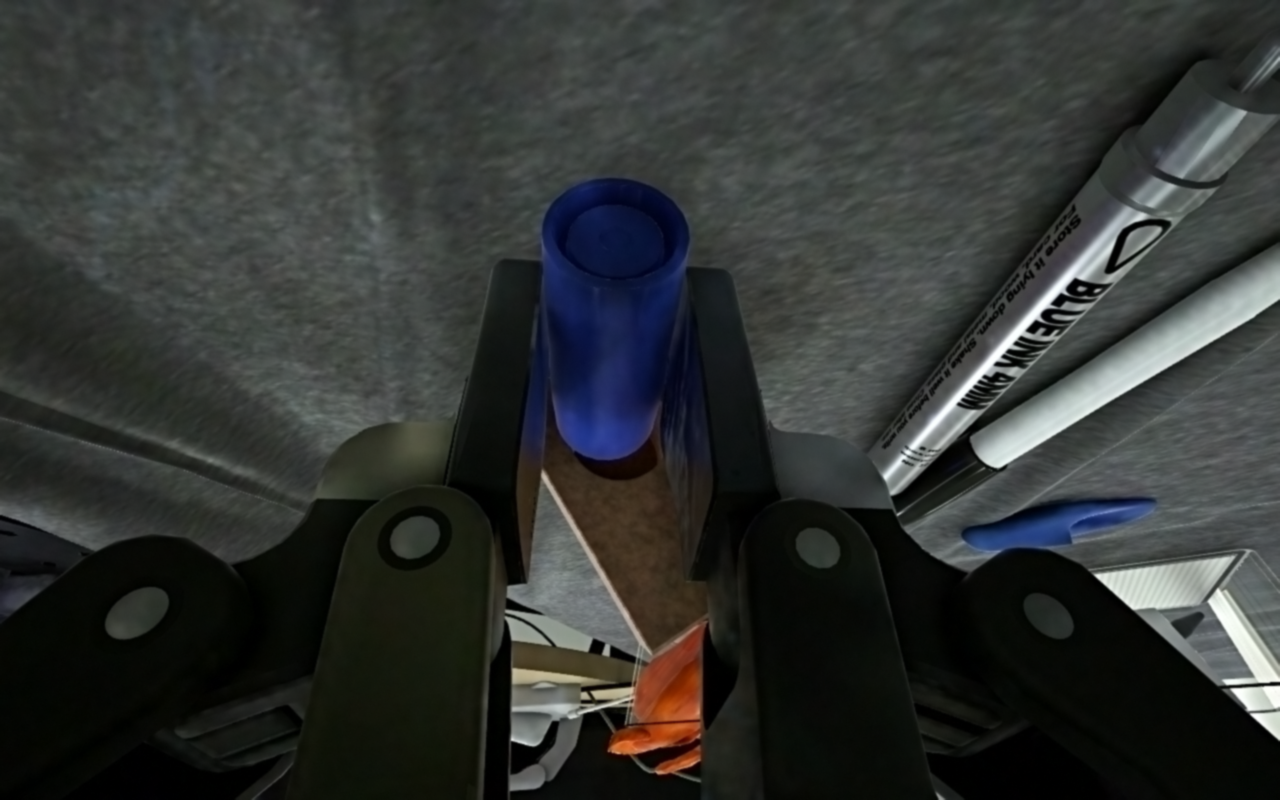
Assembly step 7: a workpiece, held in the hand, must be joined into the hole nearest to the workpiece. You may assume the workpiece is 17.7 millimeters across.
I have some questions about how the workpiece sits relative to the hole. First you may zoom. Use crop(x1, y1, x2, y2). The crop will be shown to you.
crop(390, 160, 800, 570)
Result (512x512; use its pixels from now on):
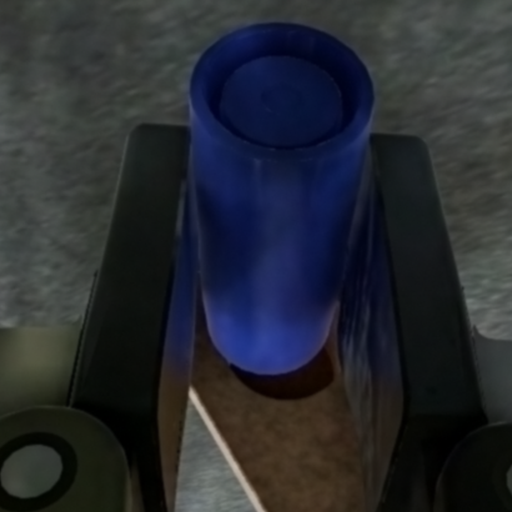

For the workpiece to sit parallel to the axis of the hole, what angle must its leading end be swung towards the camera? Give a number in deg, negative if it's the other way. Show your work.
If it were straight, the workpiece would be seen about 16° from end-on
It's seen about 26° from end-on
Its tail end leans 26 - 16 = 10° away from the camera, so its leading end points towards the camera
Final answer: -10

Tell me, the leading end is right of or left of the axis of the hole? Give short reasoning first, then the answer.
Leading end at (268, 319), hole at (286, 336)
Gap along the axis ≈ 8.3 mm
Pushed straight in, it lands at (268, 335)
Its miss has a component of 18.9 px left
Scale that way ≈ 6.65 px/mm
Offset = 18.9 / 6.65 = 2.8 mm
Final answer: Left

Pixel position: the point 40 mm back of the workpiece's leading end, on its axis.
(280, 132)

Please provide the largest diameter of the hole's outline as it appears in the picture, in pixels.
129 px

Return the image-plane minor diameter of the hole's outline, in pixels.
123 px

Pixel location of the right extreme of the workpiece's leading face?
(329, 325)

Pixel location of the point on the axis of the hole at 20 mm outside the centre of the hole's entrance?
(292, 294)

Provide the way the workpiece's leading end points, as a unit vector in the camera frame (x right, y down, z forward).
[-0.08, 0.47, 0.88]

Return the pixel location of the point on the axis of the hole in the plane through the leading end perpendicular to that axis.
(289, 320)

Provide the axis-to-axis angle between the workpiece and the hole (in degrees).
10°
